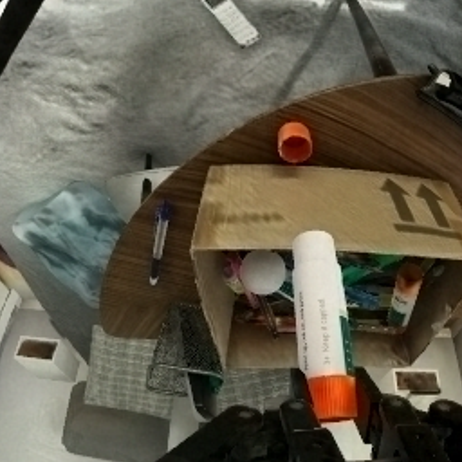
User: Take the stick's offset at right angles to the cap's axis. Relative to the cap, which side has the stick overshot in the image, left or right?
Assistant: Right
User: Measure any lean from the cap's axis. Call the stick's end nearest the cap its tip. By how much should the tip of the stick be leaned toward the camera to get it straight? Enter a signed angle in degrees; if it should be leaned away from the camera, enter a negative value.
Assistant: -9°
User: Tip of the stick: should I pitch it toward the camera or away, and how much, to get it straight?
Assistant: Away, 9°
